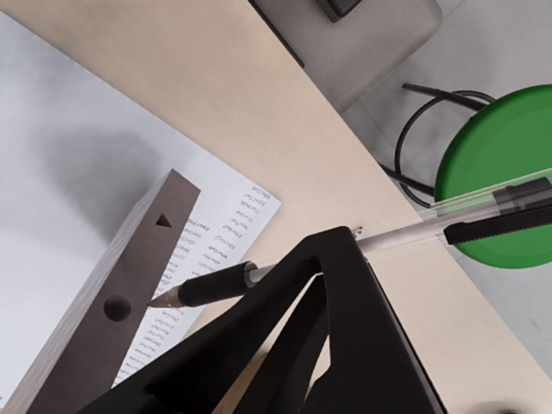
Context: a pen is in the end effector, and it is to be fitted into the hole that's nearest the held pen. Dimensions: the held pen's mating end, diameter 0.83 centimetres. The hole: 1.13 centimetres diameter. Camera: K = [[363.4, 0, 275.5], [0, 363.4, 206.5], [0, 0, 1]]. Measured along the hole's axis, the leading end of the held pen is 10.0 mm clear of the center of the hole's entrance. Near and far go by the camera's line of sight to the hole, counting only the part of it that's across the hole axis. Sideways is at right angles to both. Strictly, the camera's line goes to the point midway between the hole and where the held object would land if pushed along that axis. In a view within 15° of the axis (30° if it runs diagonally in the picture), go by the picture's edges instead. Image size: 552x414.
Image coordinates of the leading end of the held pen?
(147, 305)
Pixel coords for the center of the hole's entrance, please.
(117, 307)
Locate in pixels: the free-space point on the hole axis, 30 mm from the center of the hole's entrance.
(156, 279)
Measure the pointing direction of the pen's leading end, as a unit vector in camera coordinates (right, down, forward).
[-0.83, 0.31, 0.47]
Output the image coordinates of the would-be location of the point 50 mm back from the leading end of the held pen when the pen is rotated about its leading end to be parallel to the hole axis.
(224, 253)
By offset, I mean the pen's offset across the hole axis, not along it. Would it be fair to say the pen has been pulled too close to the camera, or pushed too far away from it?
pushed
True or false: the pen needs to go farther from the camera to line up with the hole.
False
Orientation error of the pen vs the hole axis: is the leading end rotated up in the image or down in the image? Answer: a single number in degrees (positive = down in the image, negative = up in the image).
-13
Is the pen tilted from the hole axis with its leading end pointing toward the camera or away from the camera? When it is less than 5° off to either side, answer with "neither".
neither
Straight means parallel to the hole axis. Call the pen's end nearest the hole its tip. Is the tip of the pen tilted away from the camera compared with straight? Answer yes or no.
no
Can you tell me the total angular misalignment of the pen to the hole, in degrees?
13°
